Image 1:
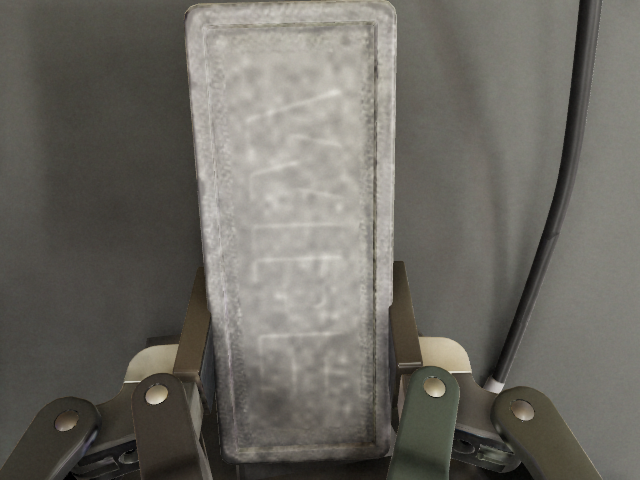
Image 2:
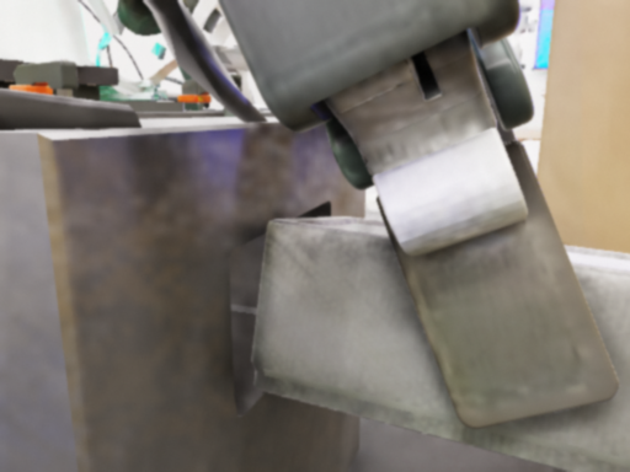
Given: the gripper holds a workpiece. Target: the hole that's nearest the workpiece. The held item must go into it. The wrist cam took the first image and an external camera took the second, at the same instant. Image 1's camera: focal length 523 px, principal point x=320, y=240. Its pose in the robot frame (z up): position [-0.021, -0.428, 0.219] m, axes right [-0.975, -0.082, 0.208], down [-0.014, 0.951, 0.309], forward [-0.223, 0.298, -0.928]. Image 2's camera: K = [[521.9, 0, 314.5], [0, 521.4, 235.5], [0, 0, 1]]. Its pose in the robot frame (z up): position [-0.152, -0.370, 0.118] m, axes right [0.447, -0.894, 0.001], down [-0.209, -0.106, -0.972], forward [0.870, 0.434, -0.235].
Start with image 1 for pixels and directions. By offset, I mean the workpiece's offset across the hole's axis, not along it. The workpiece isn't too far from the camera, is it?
No, it isn't.
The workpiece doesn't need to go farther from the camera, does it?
Yes, it does.
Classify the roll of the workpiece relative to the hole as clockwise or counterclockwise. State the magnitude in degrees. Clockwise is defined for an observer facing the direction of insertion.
Clockwise, 11 degrees
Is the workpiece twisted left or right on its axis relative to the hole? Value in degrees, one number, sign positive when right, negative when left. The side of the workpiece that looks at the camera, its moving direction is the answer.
-11
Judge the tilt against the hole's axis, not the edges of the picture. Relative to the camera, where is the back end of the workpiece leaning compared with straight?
Away from the camera
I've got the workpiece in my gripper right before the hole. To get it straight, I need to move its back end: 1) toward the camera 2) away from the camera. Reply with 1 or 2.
1
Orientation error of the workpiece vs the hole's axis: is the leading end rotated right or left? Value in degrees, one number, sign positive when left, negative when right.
-1
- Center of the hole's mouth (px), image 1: x=313, y=432
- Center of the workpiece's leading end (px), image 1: x=306, y=431
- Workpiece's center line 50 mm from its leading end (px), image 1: x=300, y=286
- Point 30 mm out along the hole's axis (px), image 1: x=312, y=351
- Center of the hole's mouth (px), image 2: x=291, y=293
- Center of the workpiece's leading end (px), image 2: x=301, y=285
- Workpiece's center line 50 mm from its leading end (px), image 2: x=545, y=330
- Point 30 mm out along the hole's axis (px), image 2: x=430, y=311
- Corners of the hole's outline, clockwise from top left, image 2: x=228, y=248, x=330, y=200, x=329, y=321, x=235, y=425
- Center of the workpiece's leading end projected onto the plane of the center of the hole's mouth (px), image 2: x=295, y=284
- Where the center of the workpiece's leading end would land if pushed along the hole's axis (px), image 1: x=306, y=435
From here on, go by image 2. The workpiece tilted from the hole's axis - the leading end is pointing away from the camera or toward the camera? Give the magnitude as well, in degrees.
Toward, 1 degree
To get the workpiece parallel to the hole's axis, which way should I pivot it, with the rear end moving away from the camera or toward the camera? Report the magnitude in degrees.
Toward, 1 degree
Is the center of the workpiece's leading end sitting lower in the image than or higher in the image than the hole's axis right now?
Higher
